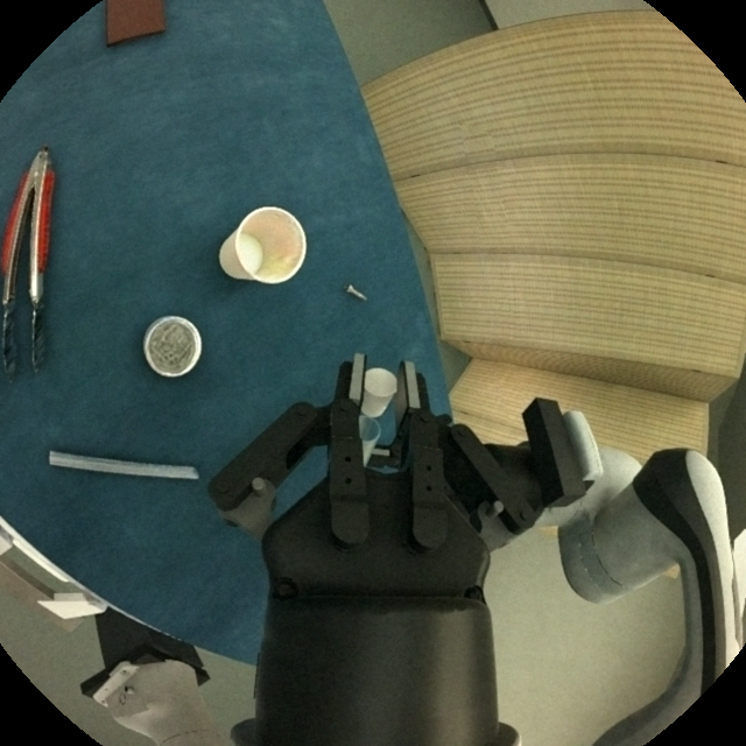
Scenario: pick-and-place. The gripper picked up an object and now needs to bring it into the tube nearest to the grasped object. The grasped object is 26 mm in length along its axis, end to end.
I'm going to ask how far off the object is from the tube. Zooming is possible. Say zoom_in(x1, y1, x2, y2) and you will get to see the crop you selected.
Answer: zoom_in(320, 370, 440, 490)
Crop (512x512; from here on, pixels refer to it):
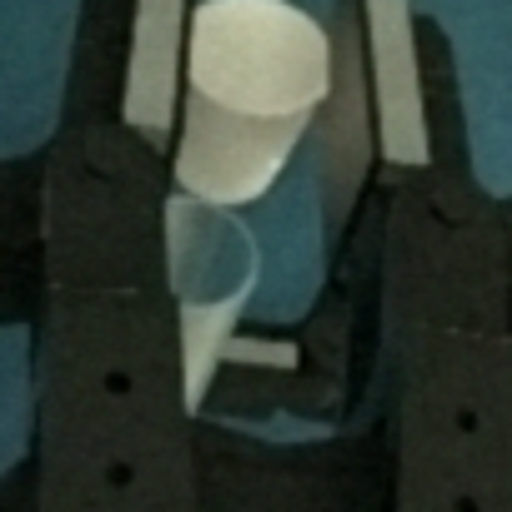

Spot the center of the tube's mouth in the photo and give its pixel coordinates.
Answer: (191, 250)

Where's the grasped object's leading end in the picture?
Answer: (220, 162)

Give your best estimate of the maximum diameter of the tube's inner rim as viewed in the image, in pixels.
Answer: 123

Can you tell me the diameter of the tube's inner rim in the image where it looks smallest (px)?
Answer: 100

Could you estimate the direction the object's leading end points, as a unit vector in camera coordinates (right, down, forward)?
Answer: [-0.18, 0.65, 0.74]

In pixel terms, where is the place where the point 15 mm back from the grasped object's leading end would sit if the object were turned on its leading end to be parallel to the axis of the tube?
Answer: (243, 99)

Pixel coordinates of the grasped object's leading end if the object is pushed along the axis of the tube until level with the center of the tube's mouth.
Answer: (201, 217)

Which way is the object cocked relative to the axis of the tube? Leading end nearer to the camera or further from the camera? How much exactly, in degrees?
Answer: 1.7° further

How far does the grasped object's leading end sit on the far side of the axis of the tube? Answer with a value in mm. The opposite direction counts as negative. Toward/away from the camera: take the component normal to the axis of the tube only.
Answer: +6.4

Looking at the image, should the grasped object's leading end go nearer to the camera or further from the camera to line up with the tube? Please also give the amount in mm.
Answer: 6.4 mm nearer
